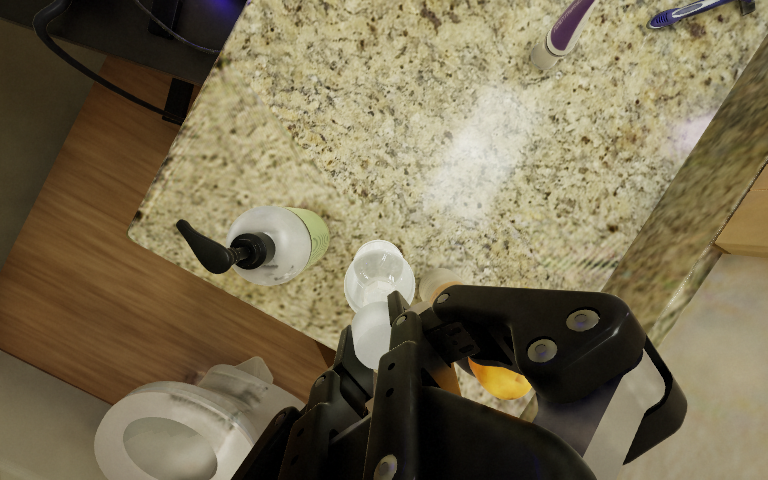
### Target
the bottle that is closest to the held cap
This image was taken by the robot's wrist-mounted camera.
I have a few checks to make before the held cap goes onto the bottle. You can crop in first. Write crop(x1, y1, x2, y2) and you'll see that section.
crop(330, 250, 430, 350)
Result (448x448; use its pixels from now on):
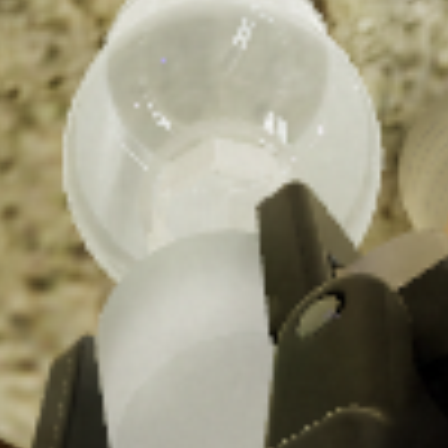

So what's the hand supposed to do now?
Tilt the held cap's back end 8.5° left and 16.2° to the near side, pivoting on its leading end. Move the held cap 2 mm right. Then push it straight on.

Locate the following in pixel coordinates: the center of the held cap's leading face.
(215, 331)

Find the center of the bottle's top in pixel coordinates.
(227, 239)

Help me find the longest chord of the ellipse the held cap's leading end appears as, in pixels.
240

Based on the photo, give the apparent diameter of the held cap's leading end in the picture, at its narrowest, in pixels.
192

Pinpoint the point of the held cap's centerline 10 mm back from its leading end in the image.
(229, 386)

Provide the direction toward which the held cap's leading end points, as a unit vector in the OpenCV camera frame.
[-0.18, -0.35, 0.92]

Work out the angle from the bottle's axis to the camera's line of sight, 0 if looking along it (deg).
18.0

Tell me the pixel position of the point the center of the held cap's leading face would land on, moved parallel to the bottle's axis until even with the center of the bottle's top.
(213, 242)
